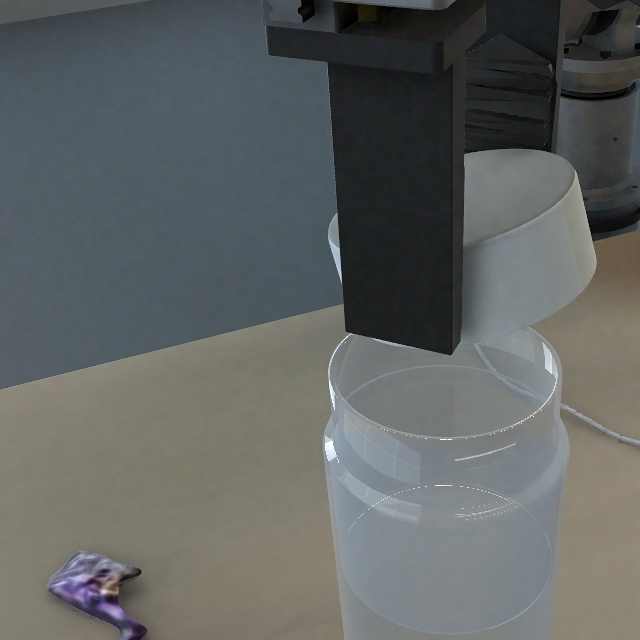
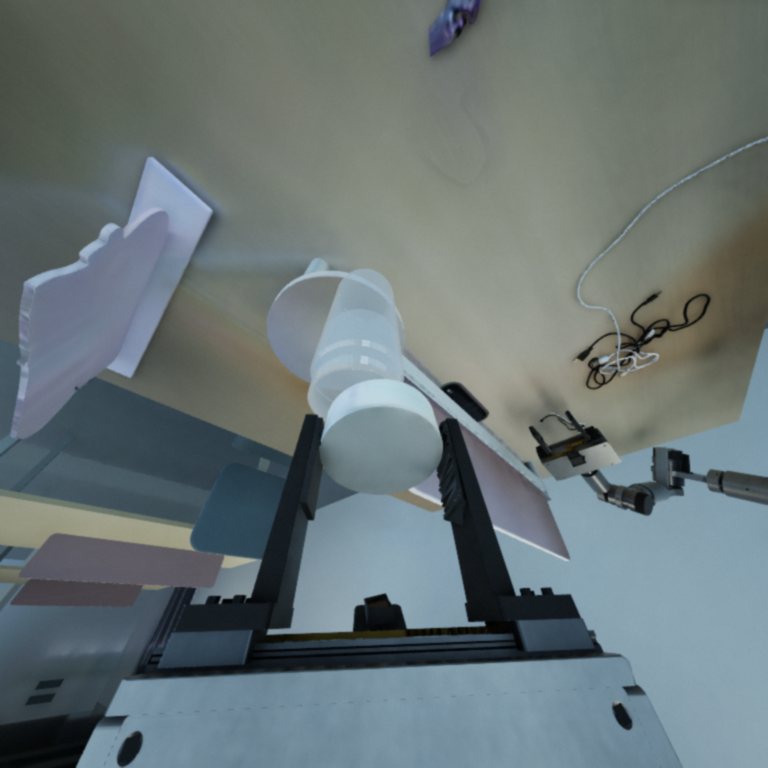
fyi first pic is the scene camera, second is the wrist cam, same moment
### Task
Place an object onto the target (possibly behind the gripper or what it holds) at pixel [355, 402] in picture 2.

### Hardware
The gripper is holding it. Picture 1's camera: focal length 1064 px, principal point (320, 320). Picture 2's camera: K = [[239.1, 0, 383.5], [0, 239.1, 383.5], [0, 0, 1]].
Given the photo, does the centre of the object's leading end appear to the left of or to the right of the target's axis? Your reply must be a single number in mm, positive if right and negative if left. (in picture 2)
17

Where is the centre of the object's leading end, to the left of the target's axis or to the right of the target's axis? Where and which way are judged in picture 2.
Right

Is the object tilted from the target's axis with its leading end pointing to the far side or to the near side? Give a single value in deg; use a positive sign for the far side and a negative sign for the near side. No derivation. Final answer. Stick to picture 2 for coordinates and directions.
15

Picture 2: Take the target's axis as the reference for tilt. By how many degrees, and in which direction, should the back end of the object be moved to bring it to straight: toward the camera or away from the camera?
15°, away from the camera

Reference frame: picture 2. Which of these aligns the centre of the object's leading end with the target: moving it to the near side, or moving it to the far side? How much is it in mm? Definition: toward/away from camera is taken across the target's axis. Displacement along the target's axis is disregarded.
Near side, 2 mm

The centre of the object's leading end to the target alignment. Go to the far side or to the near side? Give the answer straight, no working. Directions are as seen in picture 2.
Near side
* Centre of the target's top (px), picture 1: (443, 366)
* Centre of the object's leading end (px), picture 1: (471, 284)
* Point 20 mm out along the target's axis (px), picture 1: (444, 305)
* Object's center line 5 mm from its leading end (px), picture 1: (467, 268)
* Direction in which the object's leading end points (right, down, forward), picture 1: [0.28, 0.86, 0.43]
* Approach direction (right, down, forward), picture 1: [0.06, 0.84, 0.54]
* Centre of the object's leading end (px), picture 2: (380, 425)
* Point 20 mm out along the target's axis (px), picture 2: (353, 426)
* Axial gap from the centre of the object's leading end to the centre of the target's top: 17 mm
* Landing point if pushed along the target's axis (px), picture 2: (380, 405)
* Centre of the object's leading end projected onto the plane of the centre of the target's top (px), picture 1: (469, 335)
